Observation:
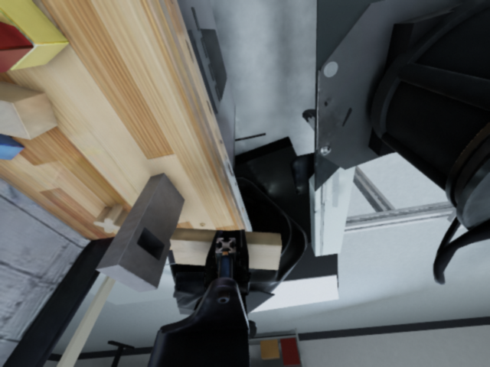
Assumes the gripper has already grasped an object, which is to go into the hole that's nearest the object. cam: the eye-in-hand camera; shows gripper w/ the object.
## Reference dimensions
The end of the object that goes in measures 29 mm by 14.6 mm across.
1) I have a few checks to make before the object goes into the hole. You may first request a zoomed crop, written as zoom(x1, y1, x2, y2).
zoom(90, 130, 320, 360)
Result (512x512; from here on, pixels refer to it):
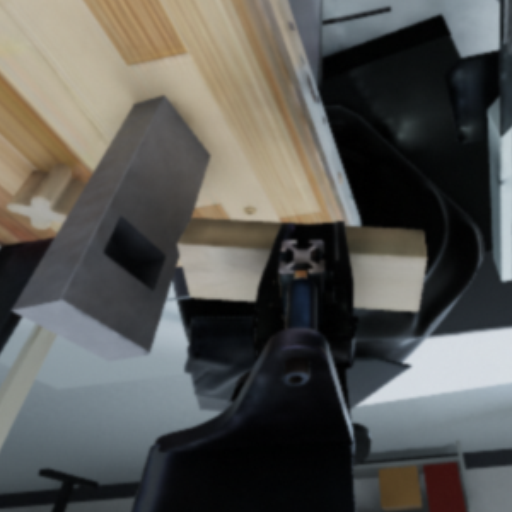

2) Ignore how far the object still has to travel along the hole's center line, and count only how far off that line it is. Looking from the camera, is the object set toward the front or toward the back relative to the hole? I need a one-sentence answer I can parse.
It is set toward the back.

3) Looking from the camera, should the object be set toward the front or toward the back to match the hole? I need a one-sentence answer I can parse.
It should be set toward the front.

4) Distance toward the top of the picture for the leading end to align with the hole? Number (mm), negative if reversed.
5.5

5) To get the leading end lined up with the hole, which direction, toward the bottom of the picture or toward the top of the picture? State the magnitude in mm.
5.5 mm up

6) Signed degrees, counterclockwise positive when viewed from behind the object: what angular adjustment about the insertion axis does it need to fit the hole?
+13

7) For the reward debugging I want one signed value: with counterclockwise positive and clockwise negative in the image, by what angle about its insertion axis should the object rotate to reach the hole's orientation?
13°

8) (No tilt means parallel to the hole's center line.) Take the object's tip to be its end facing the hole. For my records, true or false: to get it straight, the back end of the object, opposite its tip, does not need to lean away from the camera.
True

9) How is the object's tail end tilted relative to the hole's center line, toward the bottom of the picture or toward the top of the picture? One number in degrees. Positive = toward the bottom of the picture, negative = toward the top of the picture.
16

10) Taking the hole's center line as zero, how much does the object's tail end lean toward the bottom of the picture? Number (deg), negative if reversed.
16
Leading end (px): [190, 257]
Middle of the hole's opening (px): [137, 254]
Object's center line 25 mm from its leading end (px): [253, 262]
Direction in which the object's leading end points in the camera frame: [-1.00, -0.05, 0.07]
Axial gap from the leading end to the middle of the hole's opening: 21.3 mm
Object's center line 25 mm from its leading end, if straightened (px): [248, 245]
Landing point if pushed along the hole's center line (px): [142, 267]
